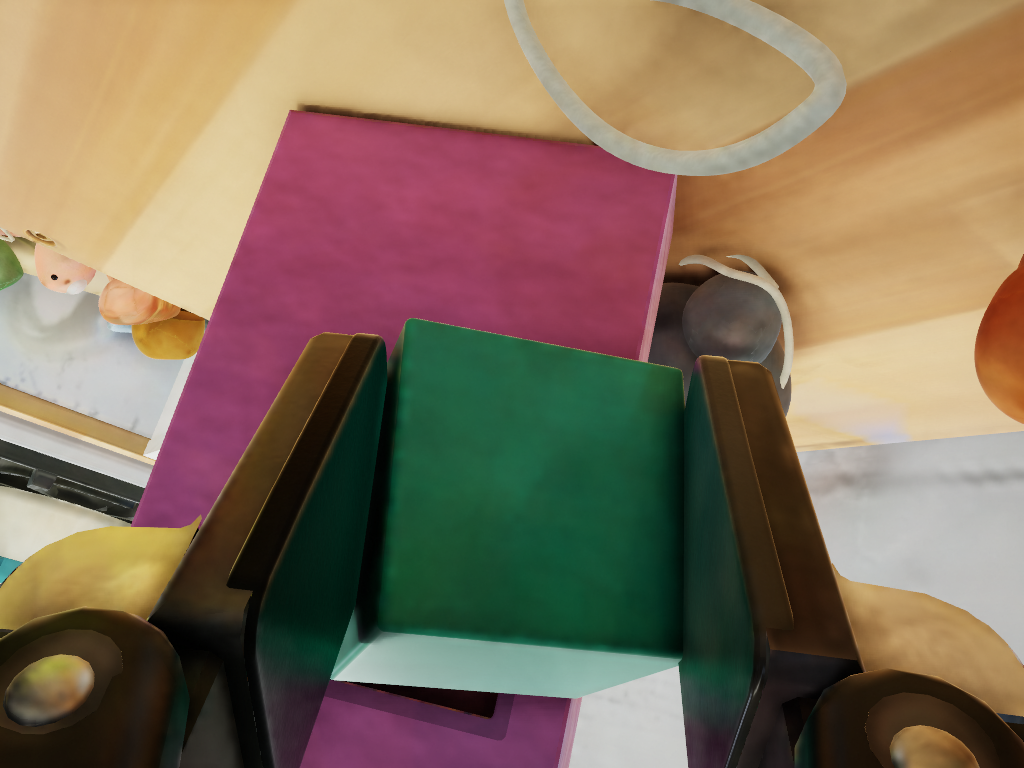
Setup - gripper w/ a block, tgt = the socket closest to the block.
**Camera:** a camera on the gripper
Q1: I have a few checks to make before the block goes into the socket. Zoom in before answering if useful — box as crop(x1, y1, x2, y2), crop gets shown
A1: crop(110, 138, 740, 768)
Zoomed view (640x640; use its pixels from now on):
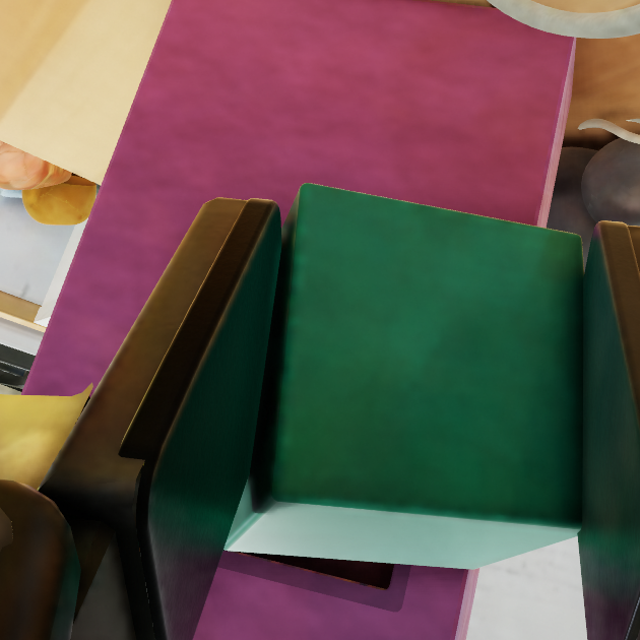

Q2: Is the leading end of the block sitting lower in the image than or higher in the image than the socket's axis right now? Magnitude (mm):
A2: 0.9 mm lower

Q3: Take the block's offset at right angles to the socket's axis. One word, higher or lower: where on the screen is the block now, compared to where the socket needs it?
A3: lower

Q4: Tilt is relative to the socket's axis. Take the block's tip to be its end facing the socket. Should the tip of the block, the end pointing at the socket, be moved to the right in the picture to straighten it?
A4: Yes

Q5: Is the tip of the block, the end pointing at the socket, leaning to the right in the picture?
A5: No

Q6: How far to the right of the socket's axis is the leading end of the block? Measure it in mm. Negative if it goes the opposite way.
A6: 9.5

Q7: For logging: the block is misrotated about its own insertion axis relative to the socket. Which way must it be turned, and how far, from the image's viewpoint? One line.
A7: clockwise 11 degrees

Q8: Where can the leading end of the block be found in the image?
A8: [359, 430]

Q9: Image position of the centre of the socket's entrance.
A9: [303, 442]

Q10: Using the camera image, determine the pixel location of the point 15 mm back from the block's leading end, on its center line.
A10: [399, 393]

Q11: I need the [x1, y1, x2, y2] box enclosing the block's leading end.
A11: [219, 297, 476, 570]

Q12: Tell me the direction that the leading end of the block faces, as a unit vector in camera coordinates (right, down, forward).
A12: [-0.32, 0.42, 0.85]

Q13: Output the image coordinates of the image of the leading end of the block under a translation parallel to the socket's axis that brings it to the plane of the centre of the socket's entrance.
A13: [376, 447]
